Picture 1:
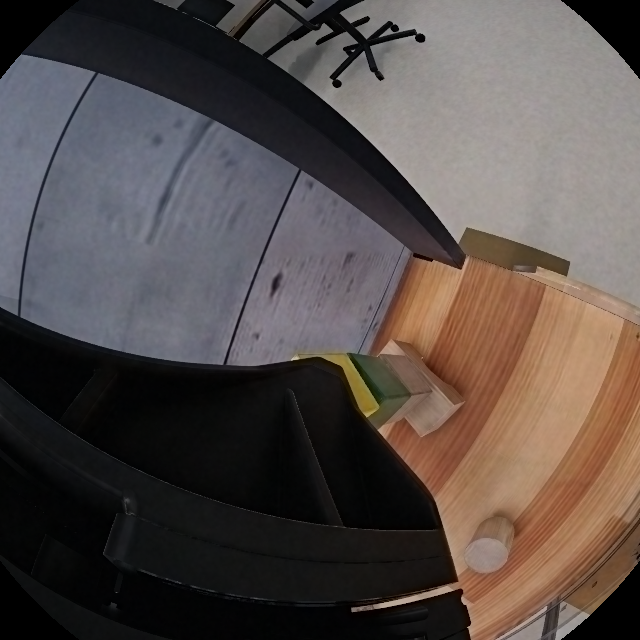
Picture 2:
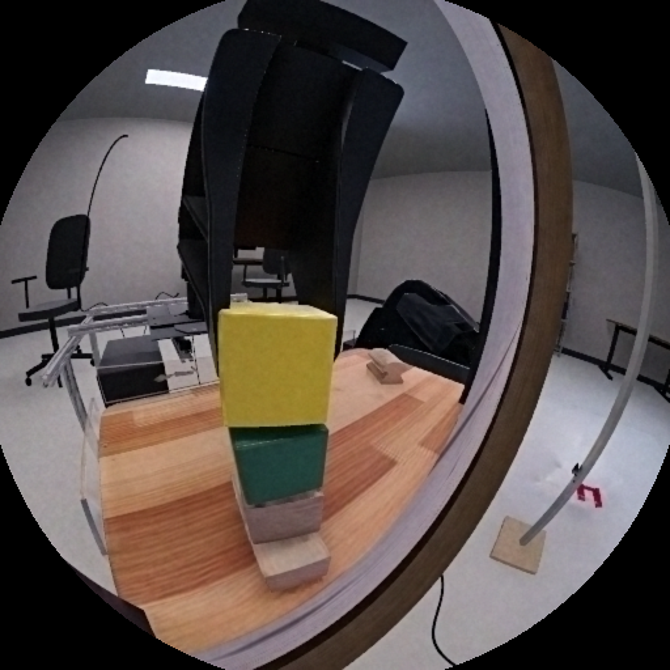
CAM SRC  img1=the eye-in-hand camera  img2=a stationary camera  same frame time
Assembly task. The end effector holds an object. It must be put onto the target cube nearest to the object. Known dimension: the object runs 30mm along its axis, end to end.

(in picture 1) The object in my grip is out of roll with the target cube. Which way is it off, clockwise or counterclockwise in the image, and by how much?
Clockwise, by 9°.
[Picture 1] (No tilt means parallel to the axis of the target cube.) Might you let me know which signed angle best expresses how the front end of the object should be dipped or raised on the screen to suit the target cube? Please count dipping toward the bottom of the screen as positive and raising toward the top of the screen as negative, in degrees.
+5°
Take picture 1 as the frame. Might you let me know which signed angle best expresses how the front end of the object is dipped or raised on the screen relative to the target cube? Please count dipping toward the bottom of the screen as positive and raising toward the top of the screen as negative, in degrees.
-5°
